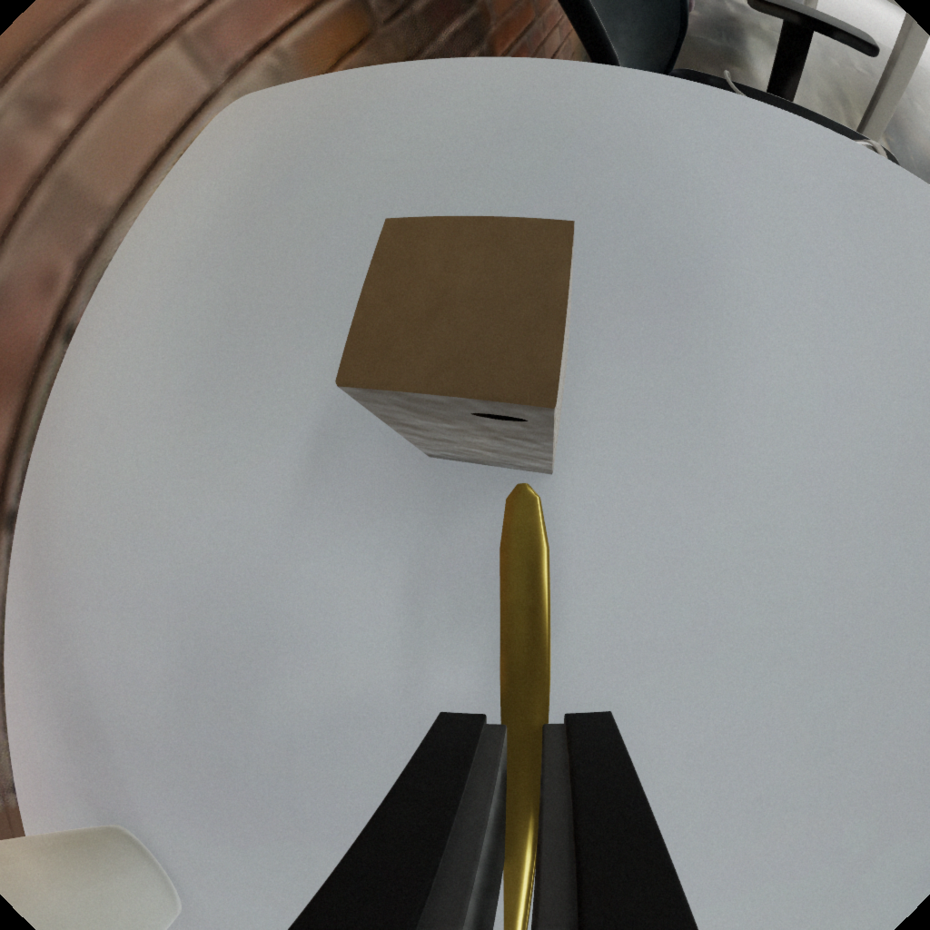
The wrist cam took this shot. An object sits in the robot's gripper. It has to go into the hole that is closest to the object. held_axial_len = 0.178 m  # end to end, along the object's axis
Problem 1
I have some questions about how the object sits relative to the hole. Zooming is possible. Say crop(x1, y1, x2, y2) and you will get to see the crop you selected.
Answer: crop(290, 330, 650, 690)
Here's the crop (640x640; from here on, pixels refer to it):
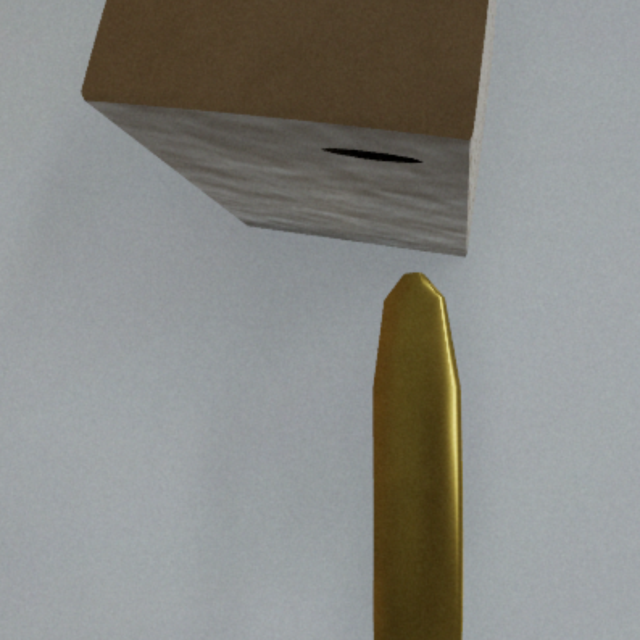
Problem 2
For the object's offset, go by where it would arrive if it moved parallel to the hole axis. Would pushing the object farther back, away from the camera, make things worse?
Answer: Yes
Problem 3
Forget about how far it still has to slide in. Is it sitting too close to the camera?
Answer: No
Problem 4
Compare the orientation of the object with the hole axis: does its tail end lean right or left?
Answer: Right
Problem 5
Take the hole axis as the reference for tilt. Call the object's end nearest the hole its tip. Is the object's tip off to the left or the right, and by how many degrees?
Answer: The left, 10.7°
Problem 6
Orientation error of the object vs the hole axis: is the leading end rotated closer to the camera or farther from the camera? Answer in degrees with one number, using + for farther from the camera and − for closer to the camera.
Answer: 2.2
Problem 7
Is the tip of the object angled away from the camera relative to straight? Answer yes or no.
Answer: yes
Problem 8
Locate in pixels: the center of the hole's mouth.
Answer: (372, 155)
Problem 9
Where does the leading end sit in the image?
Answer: (413, 273)
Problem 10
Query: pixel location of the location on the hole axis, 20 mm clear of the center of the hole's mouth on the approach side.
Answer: (325, 428)
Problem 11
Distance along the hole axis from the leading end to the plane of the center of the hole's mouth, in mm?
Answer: 7 mm
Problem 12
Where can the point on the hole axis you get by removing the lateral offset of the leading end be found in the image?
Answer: (355, 253)
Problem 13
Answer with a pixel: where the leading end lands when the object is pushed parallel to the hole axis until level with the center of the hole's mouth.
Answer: (427, 184)
